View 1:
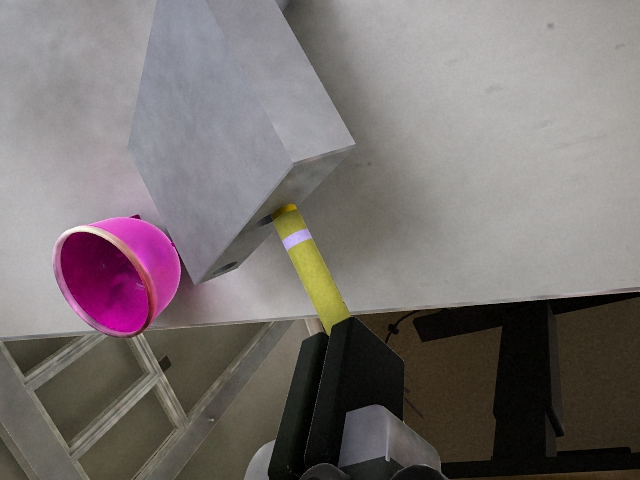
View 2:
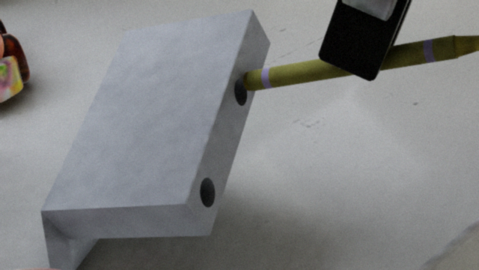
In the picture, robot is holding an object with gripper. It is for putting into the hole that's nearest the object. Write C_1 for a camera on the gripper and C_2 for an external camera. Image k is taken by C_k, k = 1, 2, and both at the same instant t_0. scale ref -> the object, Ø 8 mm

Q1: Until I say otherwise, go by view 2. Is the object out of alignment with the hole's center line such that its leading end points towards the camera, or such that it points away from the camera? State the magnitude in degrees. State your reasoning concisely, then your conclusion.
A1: If it were straight, the object would be seen about 63° from end-on
It's seen about 62° from end-on
Its back end leans 63 - 62 = 1° towards the camera, so its leading end points away from the camera
So: Away, 1°

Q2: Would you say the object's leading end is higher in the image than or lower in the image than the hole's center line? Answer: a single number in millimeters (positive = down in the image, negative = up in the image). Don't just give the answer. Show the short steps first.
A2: Leading end at [247, 81], hole at [240, 92]
Gap along the axis ≈ 0.5 mm
Pushed straight in, it lands at [246, 81]
Its miss has a component of 9.5 px up in the image
Scale that way ≈ 2.64 px/mm
Offset = 9.5 / 2.64 = 3.6 mm
So: -3.6

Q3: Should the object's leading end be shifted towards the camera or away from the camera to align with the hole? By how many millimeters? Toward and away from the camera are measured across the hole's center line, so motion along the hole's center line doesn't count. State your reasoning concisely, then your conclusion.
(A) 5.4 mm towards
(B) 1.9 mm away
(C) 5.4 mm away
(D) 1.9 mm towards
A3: View 2: leading end at [247, 81], hole at [240, 92]
View 1: leading end at [282, 209], hole at [270, 218]
Let g be the gap along the axis, d the offset away from view 2's camera, and s the offset downward in view 2
s ≈ -3.6 mm
In view 2 it looks 2.9 mm out along the axis: 0.89 g + 0.46 d = 2.9
In view 1 it looks 4.2 mm across the axis (right is positive): 0.96 d + 0.28 s = 4.2
Solving: g = 0.5 mm, d = 5.4 mm
So: A

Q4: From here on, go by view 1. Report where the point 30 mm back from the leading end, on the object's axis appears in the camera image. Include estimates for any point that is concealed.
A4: [330, 307]

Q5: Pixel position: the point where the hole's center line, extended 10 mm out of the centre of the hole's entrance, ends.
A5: [286, 248]

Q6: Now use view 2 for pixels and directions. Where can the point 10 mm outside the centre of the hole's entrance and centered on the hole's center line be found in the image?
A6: [264, 89]

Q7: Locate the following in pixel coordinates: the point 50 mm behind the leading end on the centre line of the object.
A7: [370, 61]

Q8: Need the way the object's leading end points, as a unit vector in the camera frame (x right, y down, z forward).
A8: [-0.87, 0.11, 0.48]

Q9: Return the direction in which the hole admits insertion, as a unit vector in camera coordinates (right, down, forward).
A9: [-0.88, 0.08, 0.47]

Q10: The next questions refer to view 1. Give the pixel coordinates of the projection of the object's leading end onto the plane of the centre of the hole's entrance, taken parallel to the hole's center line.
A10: [281, 208]

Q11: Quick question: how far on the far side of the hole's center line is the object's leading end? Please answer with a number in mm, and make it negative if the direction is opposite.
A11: -4.9
